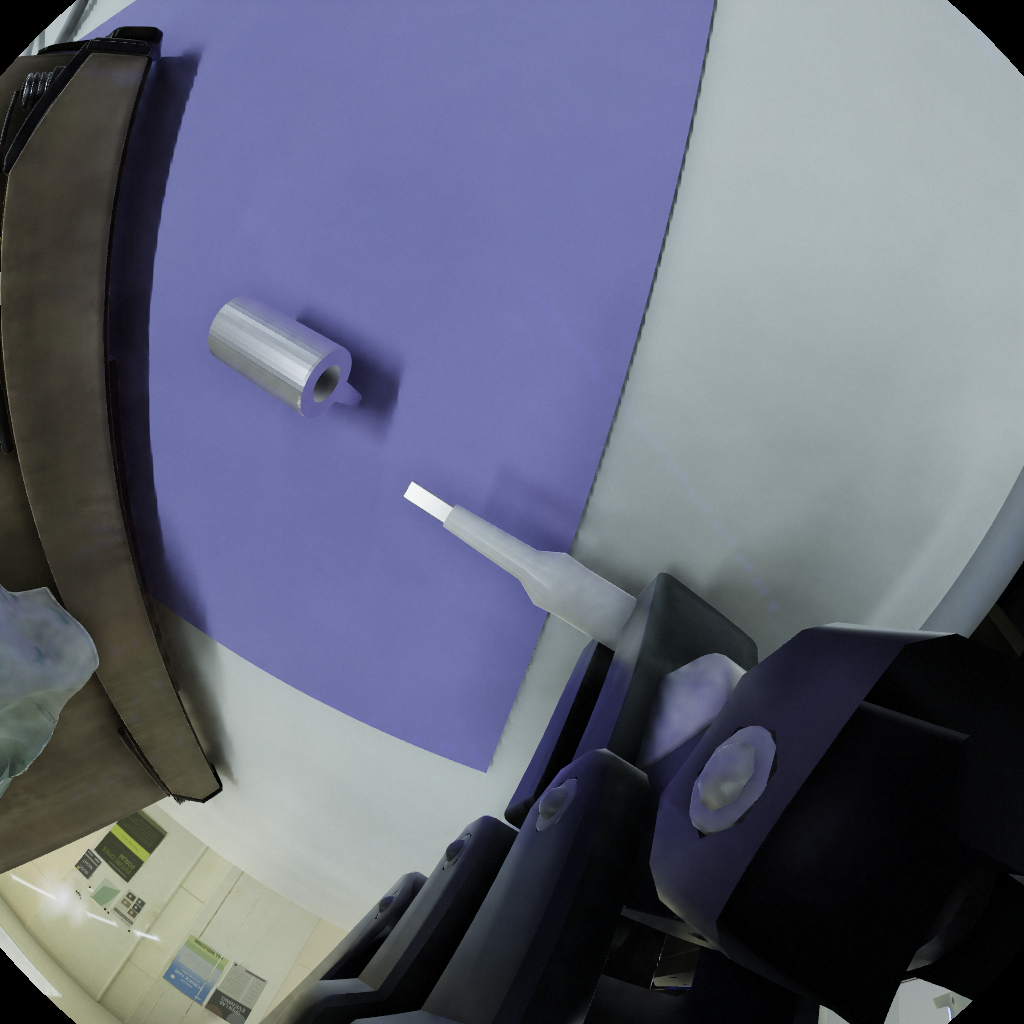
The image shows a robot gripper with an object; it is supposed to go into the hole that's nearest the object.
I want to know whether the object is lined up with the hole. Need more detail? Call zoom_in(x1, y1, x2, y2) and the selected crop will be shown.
zoom_in(200, 150, 630, 580)
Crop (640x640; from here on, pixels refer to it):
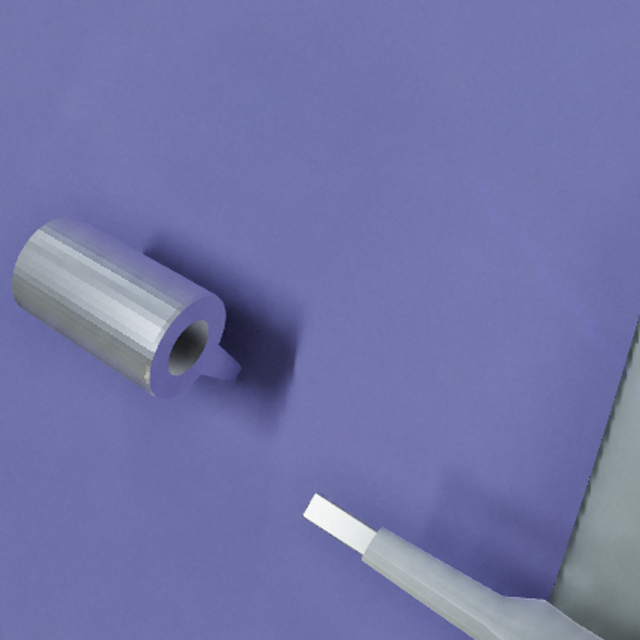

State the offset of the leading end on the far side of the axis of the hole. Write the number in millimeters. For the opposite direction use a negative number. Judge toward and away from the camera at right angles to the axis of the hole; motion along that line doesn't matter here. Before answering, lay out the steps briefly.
Leading end at (309, 503), hole at (188, 348)
Gap along the axis ≈ 25.2 mm
Pushed straight in, it lands at (132, 387)
Its miss has a component of 26.7 px to the near side
Scale that way ≈ 4.0 px/mm
Offset = 26.7 / 4.0 = 6.7 mm
=> -6.7
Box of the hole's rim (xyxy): [167, 320, 209, 375]
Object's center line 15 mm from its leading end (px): (431, 581)
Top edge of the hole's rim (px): (206, 321)
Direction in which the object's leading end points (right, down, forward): [-0.84, -0.53, 0.02]
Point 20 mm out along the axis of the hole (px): (319, 428)
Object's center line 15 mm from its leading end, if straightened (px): (432, 580)
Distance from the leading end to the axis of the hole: 10.0 mm
